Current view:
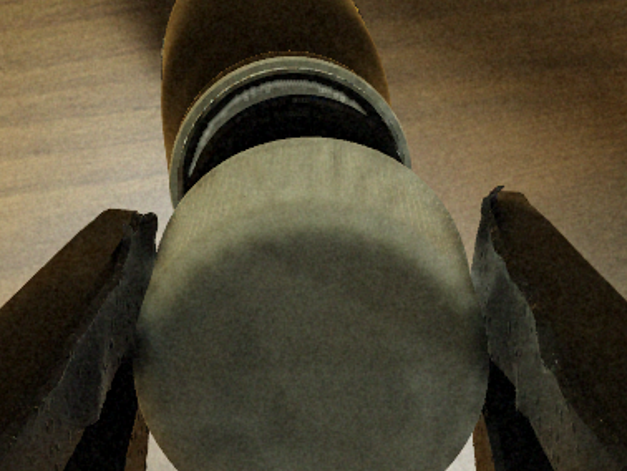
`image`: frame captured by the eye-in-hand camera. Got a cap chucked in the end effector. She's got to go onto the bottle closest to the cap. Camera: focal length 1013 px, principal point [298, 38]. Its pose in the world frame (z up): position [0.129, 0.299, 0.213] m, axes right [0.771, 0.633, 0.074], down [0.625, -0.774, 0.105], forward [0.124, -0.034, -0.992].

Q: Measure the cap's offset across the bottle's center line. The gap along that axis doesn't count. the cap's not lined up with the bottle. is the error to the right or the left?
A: to the left
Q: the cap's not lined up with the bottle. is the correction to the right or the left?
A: to the right
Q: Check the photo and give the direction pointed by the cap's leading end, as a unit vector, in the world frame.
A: [0.00, 0.14, -0.99]
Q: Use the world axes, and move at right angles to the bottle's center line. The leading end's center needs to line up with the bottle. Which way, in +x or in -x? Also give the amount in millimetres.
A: -x, 2.4 mm
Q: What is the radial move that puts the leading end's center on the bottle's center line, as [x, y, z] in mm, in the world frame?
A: [-2.4, 2.9, 0.0]
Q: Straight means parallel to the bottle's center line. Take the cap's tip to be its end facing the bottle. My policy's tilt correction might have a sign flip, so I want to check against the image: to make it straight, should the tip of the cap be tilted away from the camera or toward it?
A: The tip should be tilted away from the camera.
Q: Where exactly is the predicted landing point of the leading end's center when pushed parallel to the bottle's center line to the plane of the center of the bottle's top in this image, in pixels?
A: [299, 239]
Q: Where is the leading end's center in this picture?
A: [311, 286]
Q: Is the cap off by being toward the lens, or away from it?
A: Away from the lens, 3.6 mm.
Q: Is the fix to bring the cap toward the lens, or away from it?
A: Toward the lens, 3.6 mm.
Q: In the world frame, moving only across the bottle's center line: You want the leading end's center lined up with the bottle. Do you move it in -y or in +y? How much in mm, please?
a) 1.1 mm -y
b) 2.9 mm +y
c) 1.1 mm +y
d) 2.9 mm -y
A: b
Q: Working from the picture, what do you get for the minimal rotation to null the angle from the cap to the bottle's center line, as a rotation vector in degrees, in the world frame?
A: [-8, 0, 0]
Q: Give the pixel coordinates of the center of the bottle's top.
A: [299, 206]
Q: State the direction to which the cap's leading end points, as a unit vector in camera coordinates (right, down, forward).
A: [0.01, -0.21, 0.98]
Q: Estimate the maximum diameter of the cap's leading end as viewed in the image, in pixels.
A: 314 px
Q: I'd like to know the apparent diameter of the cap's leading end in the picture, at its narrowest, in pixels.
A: 290 px
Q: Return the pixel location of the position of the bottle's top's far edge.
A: [327, 311]
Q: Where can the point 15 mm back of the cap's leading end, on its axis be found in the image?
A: [310, 371]
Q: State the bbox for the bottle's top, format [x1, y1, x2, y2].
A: [186, 95, 410, 314]
